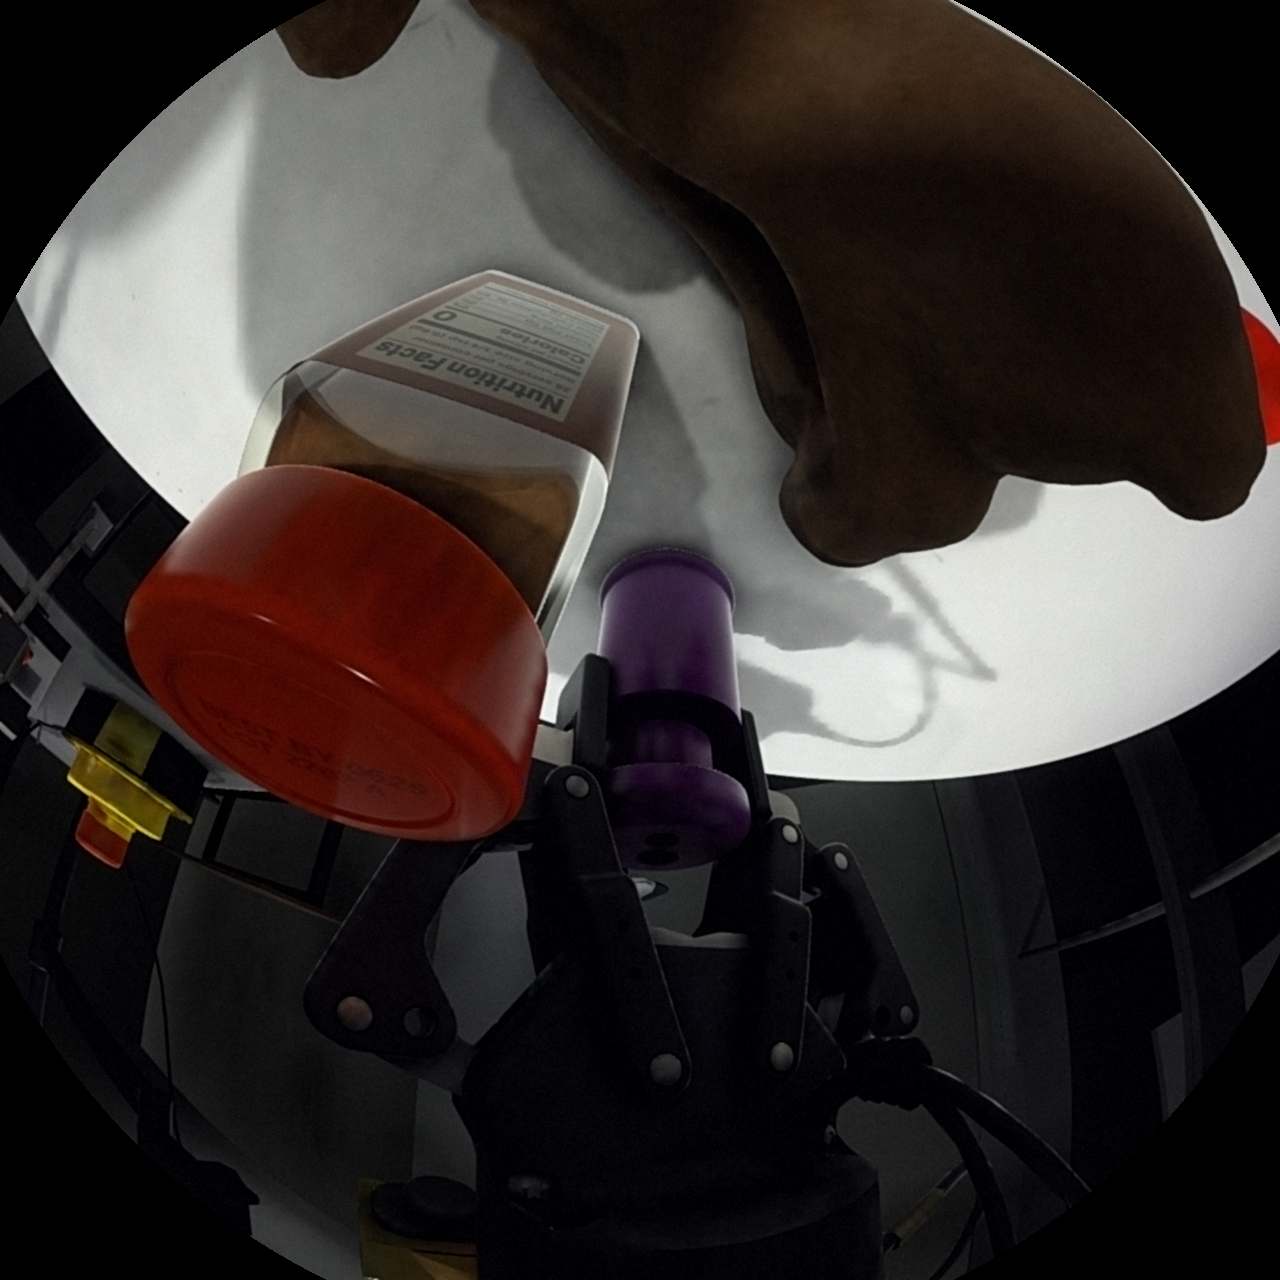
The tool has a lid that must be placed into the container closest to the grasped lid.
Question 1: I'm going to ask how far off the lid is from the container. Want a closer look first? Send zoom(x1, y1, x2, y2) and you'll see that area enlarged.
zoom(470, 530, 770, 830)
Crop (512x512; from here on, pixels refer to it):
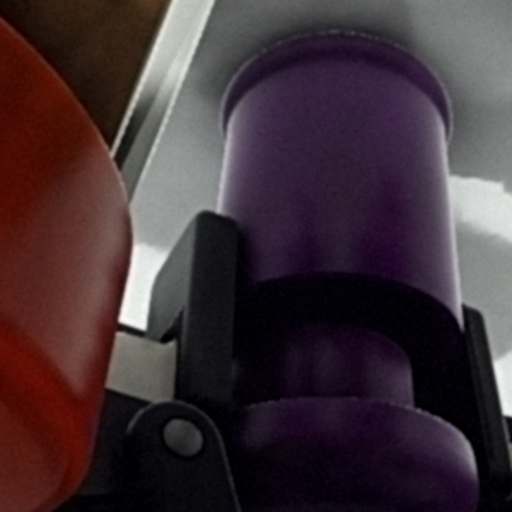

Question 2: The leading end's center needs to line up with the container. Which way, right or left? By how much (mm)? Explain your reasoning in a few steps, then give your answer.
Leading end at (321, 373), container at (332, 347)
Gap along the axis ≈ 3.7 mm
Pushed straight in, it lands at (321, 354)
Its miss has a component of 10.3 px left
Scale that way ≈ 6.11 px/mm
Offset = 10.3 / 6.11 = 1.7 mm
Answer: 1.7 mm right

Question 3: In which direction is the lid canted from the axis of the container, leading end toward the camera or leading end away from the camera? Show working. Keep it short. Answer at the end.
If it were straight, the lid would be seen about 61° from end-on
It's seen about 58° from end-on
Its tail end leans 61 - 58 = 3° toward the camera, so its leading end points away from the camera
Answer: Away

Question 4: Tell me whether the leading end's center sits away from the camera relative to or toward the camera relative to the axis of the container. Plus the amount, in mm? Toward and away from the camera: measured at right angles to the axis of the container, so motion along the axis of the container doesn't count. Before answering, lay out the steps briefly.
Leading end at (321, 373), container at (332, 347)
Gap along the axis ≈ 3.7 mm
Pushed straight in, it lands at (321, 354)
Its miss has a component of 6.9 px away from the camera
Scale that way ≈ 3.05 px/mm
Offset = 6.9 / 3.05 = 2.3 mm
Answer: 2.3 mm away
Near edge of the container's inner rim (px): (334, 277)
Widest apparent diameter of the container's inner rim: 241 px
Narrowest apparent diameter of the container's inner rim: 122 px
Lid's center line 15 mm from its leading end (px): (322, 456)
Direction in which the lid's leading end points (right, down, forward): [0.01, -0.71, 0.70]
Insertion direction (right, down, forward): [0.05, -0.75, 0.66]
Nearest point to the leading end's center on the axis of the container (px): (331, 367)
